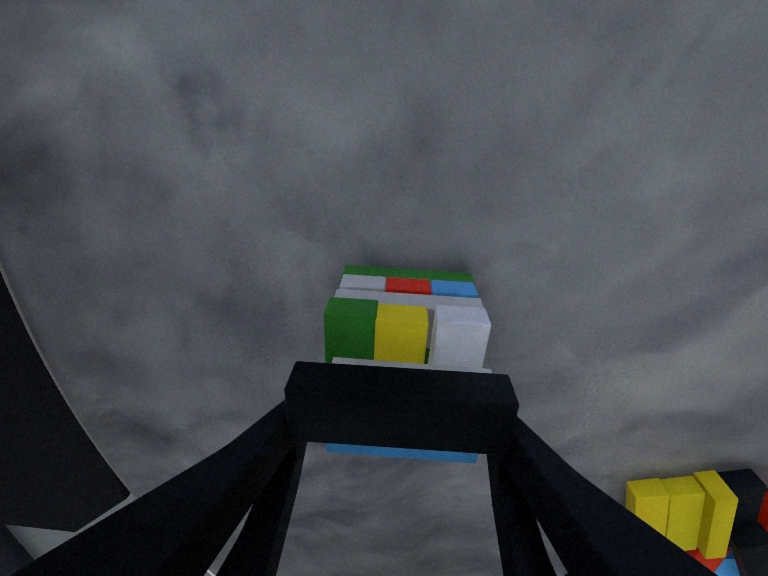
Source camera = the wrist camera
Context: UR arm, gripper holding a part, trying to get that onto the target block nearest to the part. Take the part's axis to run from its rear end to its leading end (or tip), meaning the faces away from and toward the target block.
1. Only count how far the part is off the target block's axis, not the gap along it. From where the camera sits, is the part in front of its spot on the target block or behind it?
in front
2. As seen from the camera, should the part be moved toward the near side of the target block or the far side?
far
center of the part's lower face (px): [399, 392]
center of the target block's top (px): [400, 342]
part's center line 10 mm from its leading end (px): [398, 423]
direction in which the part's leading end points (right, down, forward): [0.05, -0.46, 0.89]
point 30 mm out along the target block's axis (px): [399, 415]
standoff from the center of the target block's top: 2.54 cm
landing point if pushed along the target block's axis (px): [400, 334]
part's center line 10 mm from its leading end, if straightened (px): [398, 423]
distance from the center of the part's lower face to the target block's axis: 0.30 cm
